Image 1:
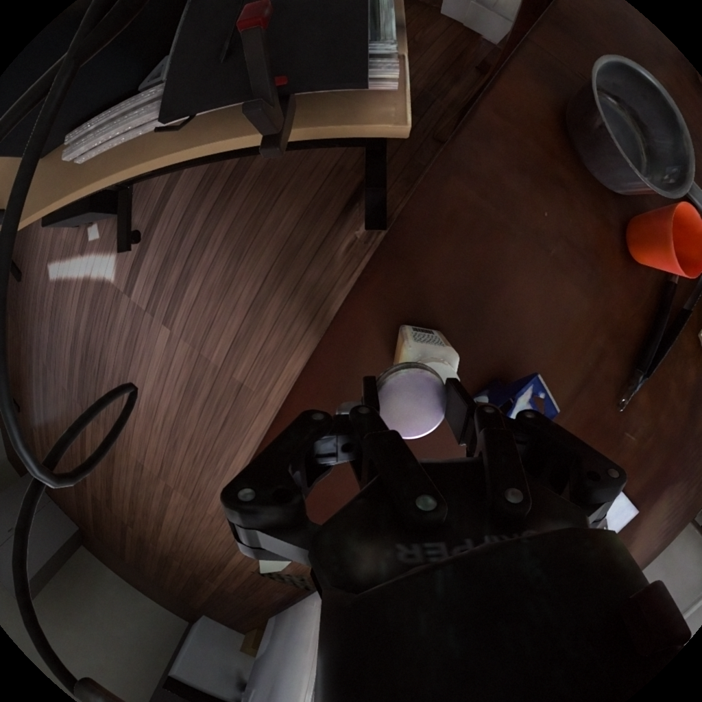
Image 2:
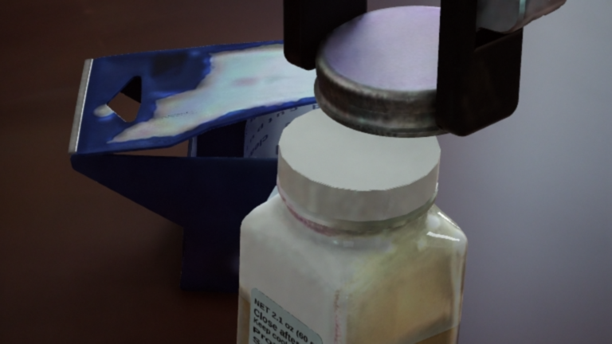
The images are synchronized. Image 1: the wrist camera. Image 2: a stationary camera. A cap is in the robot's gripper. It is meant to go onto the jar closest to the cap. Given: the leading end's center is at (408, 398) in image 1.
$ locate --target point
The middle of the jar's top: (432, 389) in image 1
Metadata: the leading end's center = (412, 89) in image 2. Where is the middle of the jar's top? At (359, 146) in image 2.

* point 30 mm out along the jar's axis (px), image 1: (439, 410)
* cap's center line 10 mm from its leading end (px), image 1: (411, 405)
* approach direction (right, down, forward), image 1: [0.10, -0.27, 0.96]
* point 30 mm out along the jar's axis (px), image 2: (366, 36)
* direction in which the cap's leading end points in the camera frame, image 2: [0.05, 0.85, 0.52]
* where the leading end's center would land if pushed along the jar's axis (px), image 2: (404, 184)
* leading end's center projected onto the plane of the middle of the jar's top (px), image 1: (405, 381)

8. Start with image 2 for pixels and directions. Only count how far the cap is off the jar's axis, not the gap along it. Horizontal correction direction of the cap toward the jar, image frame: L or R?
L

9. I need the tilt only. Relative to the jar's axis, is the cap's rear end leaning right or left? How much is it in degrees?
left, 5 degrees

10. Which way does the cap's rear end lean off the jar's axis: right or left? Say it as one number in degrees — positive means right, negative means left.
-5

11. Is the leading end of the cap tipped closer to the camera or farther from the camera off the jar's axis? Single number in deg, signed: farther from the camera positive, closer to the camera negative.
-1

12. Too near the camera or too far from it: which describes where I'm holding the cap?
Too near the camera.

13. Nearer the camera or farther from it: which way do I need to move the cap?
Farther from it.
